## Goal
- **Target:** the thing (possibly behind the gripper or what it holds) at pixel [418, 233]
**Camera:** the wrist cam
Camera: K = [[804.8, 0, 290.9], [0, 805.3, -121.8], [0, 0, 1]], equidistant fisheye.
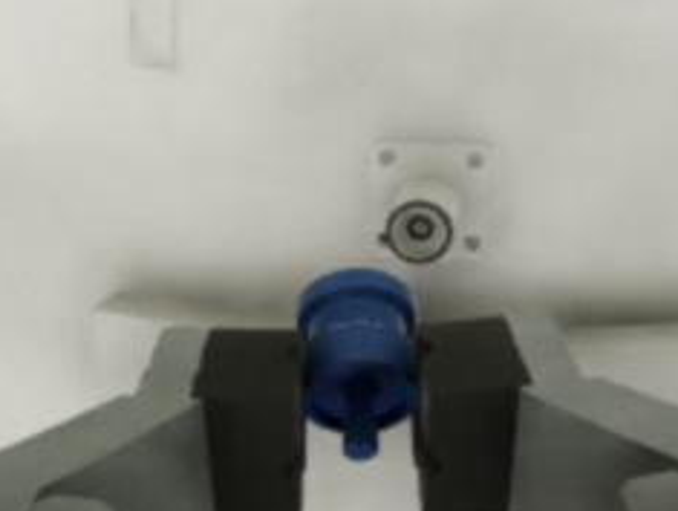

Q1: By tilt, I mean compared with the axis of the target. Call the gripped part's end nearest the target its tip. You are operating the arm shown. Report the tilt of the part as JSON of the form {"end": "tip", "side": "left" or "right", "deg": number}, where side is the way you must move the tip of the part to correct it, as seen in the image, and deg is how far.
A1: {"end": "tip", "side": "right", "deg": 18}

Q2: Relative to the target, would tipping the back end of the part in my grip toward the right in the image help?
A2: No

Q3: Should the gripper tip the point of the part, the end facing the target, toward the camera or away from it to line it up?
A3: Away from it

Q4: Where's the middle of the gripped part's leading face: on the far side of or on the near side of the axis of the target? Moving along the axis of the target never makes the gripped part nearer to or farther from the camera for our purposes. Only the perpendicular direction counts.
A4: far side

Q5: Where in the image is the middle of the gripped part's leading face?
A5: x=356, y=308

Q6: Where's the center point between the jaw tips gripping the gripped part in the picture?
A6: x=357, y=372

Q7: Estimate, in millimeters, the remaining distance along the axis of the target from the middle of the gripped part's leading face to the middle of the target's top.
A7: 4.6 mm

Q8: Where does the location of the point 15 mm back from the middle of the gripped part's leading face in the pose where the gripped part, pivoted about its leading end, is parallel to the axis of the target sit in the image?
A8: x=330, y=361

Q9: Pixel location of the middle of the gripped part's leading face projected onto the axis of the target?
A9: x=414, y=244

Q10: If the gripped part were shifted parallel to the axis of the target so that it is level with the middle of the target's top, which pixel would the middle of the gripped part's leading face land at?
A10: x=362, y=294

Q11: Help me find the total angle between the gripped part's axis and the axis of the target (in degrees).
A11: 25
